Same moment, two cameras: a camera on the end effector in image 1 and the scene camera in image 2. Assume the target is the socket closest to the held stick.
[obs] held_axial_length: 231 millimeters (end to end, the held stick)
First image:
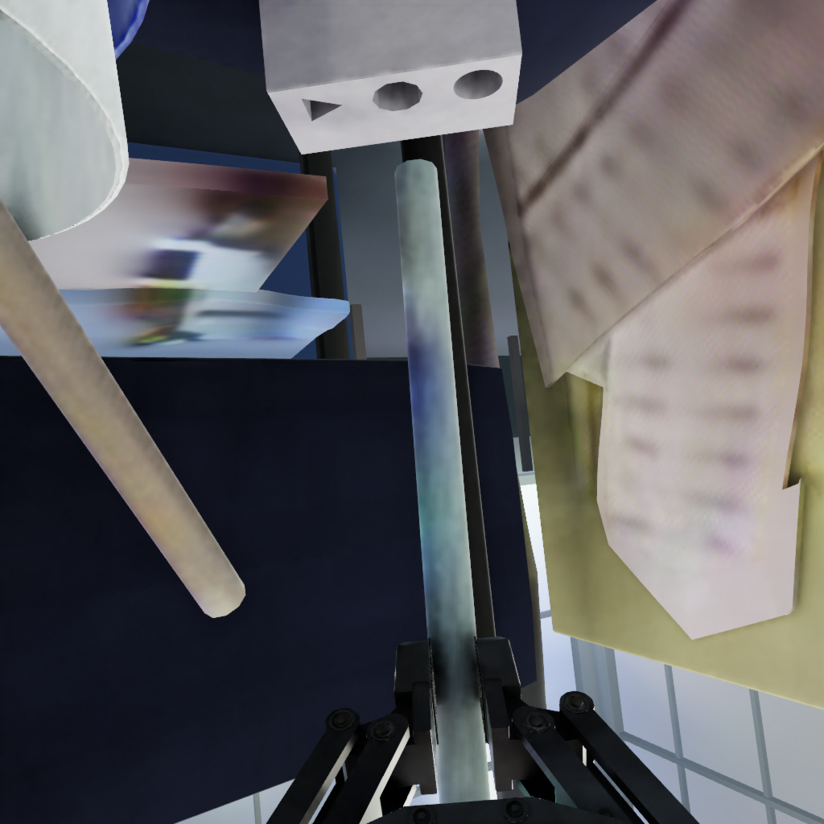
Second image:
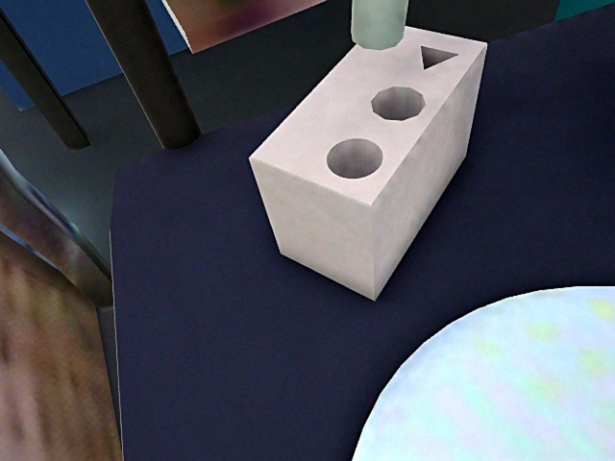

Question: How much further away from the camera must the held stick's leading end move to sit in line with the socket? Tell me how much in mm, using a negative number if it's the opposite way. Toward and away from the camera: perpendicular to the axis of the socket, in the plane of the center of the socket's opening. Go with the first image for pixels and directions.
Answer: -4.6
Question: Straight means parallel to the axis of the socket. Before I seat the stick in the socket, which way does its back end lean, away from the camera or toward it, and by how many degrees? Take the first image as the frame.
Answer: Toward the camera, by 6 degrees.
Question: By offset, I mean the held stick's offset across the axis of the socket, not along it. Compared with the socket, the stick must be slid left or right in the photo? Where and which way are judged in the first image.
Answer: Left
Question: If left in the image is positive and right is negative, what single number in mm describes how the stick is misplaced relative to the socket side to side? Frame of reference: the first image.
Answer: -3.2 mm
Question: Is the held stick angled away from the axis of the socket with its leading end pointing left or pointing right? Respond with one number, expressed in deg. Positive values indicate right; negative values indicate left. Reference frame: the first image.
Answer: 1
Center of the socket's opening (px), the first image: (397, 96)
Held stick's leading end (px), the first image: (415, 171)
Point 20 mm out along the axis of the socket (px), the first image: (404, 160)
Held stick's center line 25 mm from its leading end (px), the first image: (421, 247)
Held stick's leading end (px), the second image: (376, 34)
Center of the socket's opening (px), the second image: (397, 103)
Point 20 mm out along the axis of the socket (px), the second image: (399, 37)
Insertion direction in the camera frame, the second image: [0.14, 0.59, 0.80]
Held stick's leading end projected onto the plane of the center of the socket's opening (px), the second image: (378, 104)
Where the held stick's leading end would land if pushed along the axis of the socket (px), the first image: (408, 104)
